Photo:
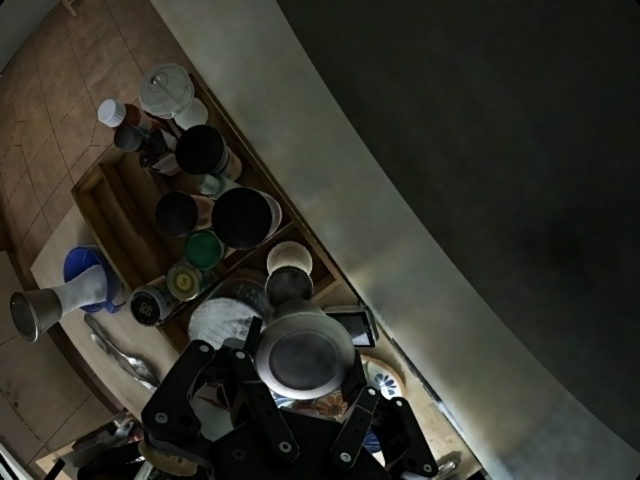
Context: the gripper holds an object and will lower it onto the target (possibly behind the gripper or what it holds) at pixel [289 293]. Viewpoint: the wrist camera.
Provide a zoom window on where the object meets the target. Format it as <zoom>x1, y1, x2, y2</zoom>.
<zoom>210, 220, 380, 390</zoom>
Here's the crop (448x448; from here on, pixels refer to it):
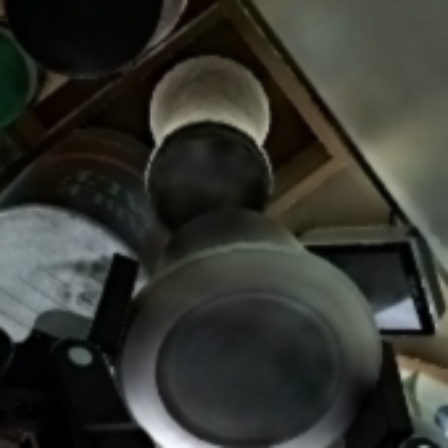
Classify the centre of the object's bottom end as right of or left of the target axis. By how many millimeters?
Right, 6.7 mm
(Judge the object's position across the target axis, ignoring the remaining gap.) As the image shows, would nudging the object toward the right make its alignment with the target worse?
Yes
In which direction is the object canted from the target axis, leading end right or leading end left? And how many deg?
Left, 2.1°
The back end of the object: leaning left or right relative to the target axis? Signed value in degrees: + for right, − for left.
2.1
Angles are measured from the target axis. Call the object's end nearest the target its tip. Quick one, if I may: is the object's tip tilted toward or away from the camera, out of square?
Away
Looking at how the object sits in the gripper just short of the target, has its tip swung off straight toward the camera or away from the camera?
Its tip has swung 2.0° away from the camera.
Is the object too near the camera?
No
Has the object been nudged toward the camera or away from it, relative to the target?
Away from it
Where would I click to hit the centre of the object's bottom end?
(232, 279)
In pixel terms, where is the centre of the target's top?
(209, 192)
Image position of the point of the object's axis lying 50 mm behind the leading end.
(246, 352)
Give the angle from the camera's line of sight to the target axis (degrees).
17.4°
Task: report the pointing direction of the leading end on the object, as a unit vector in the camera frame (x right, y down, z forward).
[-0.14, -0.07, 0.99]
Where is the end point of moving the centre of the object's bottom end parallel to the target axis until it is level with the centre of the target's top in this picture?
(229, 241)
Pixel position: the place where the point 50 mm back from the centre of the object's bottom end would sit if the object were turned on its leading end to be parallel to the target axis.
(239, 359)
